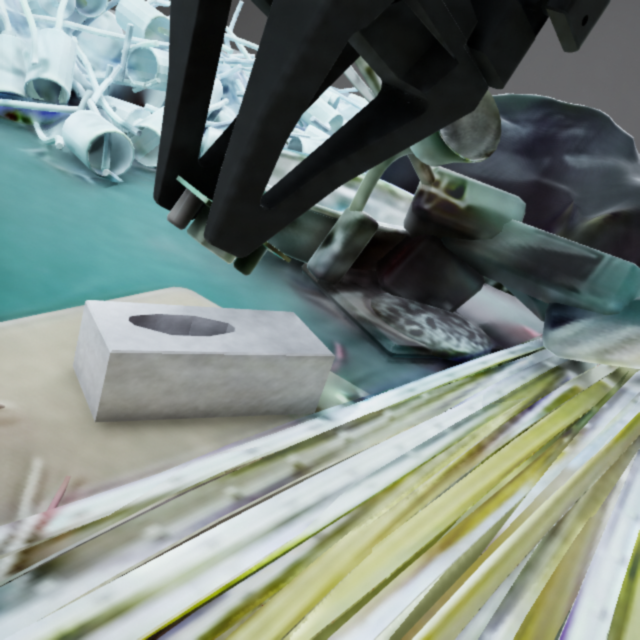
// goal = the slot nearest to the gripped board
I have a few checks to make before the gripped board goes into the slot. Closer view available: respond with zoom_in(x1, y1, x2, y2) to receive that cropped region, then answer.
zoom_in(110, 190, 310, 390)
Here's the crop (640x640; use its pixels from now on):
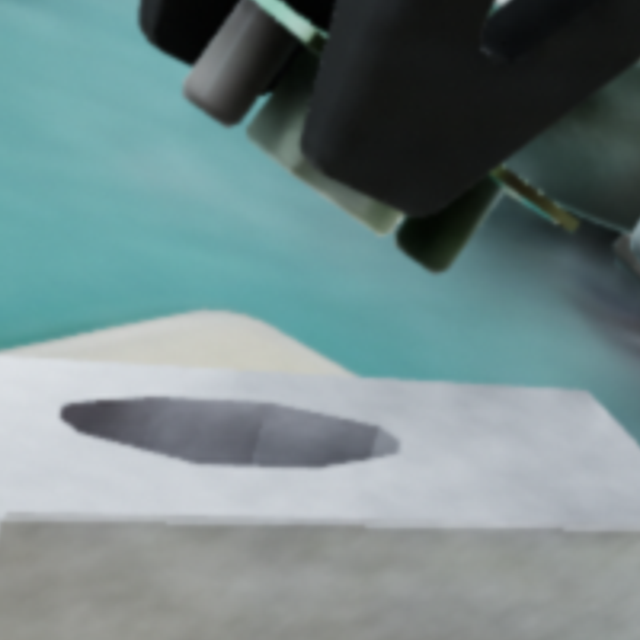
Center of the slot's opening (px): (238, 432)
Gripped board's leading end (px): (314, 194)
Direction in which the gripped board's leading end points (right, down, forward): [-0.55, 0.83, -0.02]
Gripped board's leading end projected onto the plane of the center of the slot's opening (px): (257, 409)

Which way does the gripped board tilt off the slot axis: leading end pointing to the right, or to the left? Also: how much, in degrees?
19° left

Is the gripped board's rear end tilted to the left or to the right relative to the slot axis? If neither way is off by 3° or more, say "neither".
Right

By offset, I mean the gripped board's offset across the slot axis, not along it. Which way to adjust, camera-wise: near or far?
Near.

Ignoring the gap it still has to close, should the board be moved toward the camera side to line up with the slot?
Yes

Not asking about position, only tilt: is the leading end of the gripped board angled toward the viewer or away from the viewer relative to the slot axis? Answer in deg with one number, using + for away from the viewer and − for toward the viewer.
-20

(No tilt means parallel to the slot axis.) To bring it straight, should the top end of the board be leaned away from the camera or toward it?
Lean it 20 degrees toward the camera.
